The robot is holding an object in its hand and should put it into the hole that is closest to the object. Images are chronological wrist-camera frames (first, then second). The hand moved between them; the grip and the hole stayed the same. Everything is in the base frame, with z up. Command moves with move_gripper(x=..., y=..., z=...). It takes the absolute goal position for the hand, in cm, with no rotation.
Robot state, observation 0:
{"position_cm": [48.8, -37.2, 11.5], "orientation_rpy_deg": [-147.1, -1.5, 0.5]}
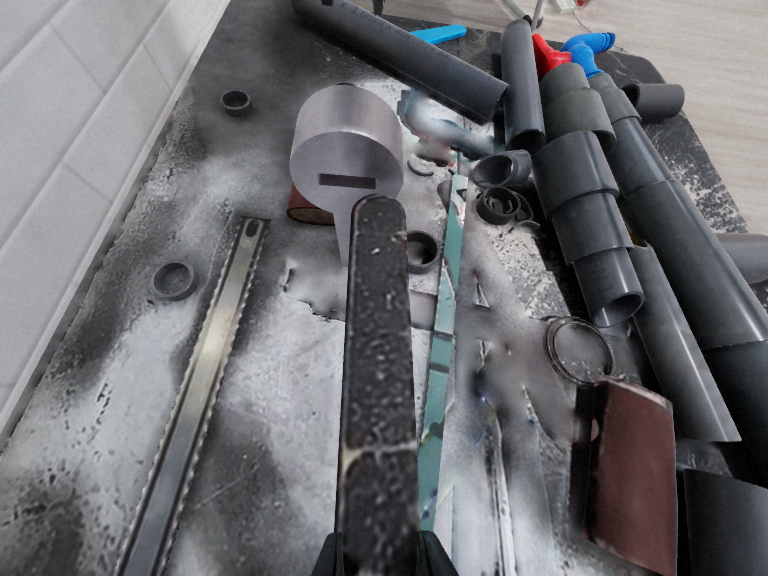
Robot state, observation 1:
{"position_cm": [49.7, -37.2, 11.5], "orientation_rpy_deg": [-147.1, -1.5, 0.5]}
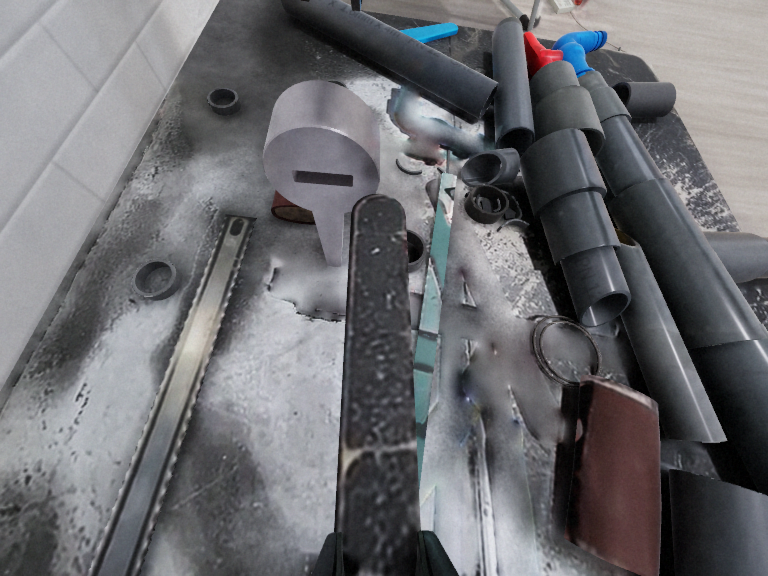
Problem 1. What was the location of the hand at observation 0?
[48.8, -37.2, 11.5]
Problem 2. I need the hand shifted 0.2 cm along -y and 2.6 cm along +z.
move_gripper(x=49.7, y=-37.4, z=14.1)
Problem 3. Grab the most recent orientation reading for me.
[-147.1, -1.5, 0.5]
